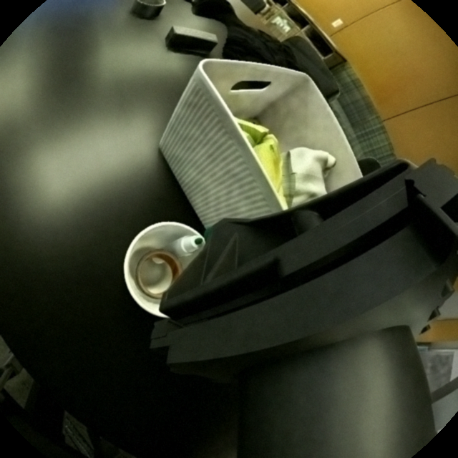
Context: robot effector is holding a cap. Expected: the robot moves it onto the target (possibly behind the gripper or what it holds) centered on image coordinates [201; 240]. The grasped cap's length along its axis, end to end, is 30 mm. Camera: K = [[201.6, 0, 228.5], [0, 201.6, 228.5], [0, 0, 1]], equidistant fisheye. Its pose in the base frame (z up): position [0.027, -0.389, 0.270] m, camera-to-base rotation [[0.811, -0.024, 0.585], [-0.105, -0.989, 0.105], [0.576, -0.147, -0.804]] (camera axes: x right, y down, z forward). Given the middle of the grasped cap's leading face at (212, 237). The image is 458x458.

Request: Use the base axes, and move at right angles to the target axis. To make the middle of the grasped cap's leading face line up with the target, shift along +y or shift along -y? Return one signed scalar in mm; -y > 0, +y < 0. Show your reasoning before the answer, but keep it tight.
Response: Move down in the image ≈ 0.3 mm, along [0.14, -0.99, 0.00]
Move farther from the camera ≈ -4.4 mm, along [0.99, 0.14, 0.00]
y: 0.3 × -0.99 + -4.4 × 0.14 = -0.9 mm
=> 0.9

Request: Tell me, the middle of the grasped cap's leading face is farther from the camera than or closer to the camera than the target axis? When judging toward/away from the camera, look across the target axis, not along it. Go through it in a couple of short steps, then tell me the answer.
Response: Leading end at (212, 237), target at (201, 240)
Gap along the axis ≈ 10.6 mm
Pushed straight on, it lands at (205, 238)
Its miss has a component of 4.7 px farther from the camera
Scale that way ≈ 1.07 px/mm
Offset = 4.7 / 1.07 = 4.4 mm
=> Farther

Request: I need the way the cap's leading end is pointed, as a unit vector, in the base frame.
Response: [-0.16, -0.03, -0.99]

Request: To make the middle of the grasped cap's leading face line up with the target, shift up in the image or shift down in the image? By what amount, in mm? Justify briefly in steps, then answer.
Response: Leading end at (212, 237), target at (201, 240)
Gap along the axis ≈ 10.6 mm
Pushed straight on, it lands at (205, 238)
Its miss has a component of 0.3 px up in the image
Scale that way ≈ 1.22 px/mm
Offset = 0.3 / 1.22 = 0.2 mm
=> Down, 0.2 mm

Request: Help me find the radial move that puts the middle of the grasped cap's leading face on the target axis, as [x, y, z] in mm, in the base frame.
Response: [-4.3, -0.9, 0.0]

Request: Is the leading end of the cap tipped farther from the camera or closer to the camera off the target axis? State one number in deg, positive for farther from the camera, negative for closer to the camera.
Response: -9
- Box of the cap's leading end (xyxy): [203, 226, 220, 248]
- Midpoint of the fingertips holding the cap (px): (228, 230)
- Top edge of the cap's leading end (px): (209, 226)
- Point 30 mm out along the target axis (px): (221, 235)
